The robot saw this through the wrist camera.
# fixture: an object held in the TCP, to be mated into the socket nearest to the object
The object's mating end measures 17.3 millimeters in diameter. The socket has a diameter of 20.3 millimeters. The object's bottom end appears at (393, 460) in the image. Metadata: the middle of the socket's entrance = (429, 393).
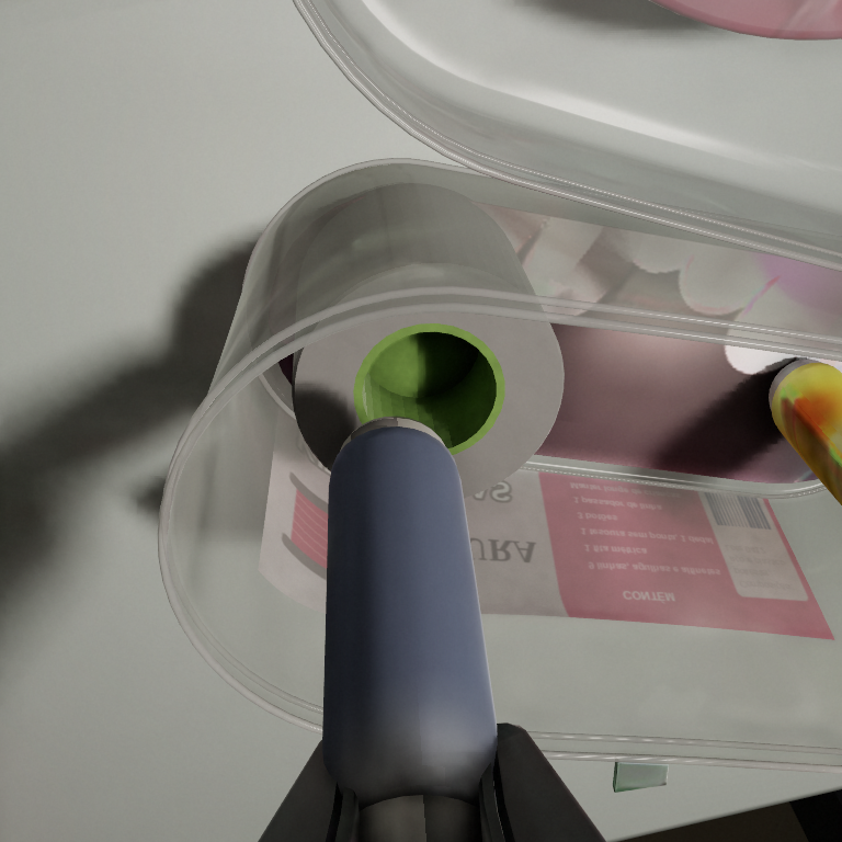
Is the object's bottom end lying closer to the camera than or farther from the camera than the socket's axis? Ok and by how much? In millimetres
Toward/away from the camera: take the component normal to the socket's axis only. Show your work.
Leading end at (393, 460), socket at (429, 393)
Gap along the axis ≈ 17.9 mm
Pushed straight in, it lands at (385, 395)
Its miss has a component of 5.6 px closer to the camera
Scale that way ≈ 5.89 px/mm
Offset = 5.6 / 5.89 = 1.0 mm
=> closer, 1.0 mm
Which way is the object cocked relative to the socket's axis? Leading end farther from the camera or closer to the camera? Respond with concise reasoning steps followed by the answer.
Leading end at (393, 460)
50 mm back along its center line: (424, 792)
If it were straight, that would be at (429, 766)
The difference has a component of 25.7 px farther from the camera
At about 7.56 px/mm, that's 25.7 / 7.56 = 3.4 mm
Its rear end leans asin(3.4 / 50) = 4° that way, so its leading end points closer to the camera
=> closer
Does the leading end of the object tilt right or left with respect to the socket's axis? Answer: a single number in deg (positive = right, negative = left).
1
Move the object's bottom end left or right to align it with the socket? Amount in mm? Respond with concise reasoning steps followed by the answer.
Leading end at (393, 460), socket at (429, 393)
Gap along the axis ≈ 17.9 mm
Pushed straight in, it lands at (385, 395)
Its miss has a component of 43.7 px left
Scale that way ≈ 6.73 px/mm
Offset = 43.7 / 6.73 = 6.5 mm
=> right, 6.5 mm
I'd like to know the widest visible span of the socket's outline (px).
134 px
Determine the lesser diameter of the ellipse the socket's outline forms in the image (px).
119 px
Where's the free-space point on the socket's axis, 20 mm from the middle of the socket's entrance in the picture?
(444, 467)
